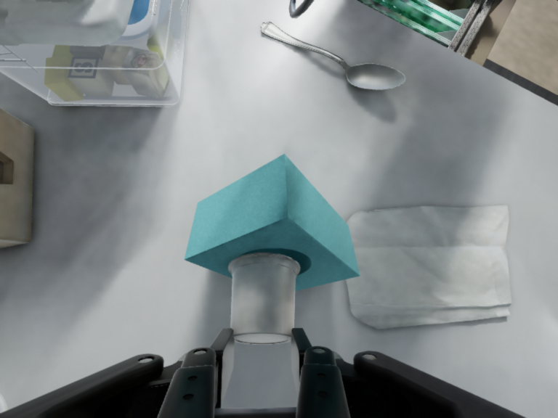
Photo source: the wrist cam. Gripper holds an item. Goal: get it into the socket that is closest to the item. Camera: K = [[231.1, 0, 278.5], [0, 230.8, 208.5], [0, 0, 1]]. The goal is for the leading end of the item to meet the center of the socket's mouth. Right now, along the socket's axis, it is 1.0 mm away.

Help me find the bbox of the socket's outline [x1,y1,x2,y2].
[233, 248, 311, 279]

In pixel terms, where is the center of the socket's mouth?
(272, 265)

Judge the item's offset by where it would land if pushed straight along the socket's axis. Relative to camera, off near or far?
Far

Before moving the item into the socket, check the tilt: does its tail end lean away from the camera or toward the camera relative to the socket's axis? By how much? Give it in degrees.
Toward, 2°

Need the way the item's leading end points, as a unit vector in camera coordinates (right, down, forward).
[-0.01, -0.78, 0.62]

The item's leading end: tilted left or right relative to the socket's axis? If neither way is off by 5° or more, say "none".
none

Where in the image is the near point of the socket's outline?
(273, 248)

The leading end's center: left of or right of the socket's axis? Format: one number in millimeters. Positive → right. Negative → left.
-5.8

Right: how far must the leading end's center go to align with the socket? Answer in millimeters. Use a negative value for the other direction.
+5.8

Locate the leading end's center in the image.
(264, 269)

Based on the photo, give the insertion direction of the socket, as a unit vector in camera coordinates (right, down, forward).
[-0.02, -0.80, 0.59]

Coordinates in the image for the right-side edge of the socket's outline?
(311, 265)

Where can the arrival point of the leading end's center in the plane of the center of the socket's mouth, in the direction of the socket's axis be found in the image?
(264, 267)

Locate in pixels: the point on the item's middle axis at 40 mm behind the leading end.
(262, 332)
